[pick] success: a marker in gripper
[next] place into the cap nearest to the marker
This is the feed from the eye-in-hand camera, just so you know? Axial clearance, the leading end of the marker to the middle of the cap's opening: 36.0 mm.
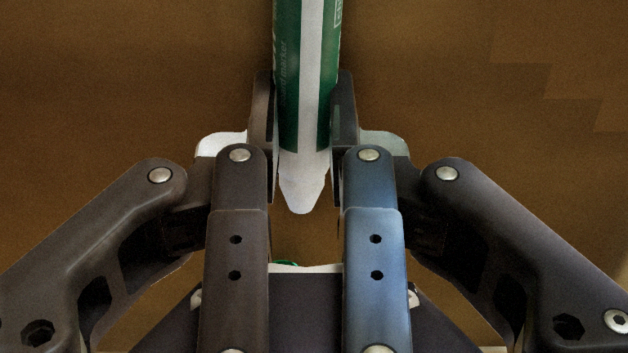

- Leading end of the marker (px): (300, 205)
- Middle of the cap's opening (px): (281, 275)
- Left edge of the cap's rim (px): (261, 275)
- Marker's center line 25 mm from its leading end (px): (302, 144)
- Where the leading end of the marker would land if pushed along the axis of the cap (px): (299, 280)
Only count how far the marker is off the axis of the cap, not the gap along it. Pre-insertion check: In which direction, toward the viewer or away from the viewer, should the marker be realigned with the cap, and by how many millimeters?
Away from the viewer, 2.5 mm
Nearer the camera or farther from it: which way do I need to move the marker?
Farther from it.
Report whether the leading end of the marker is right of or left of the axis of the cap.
Right
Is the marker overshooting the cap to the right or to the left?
right
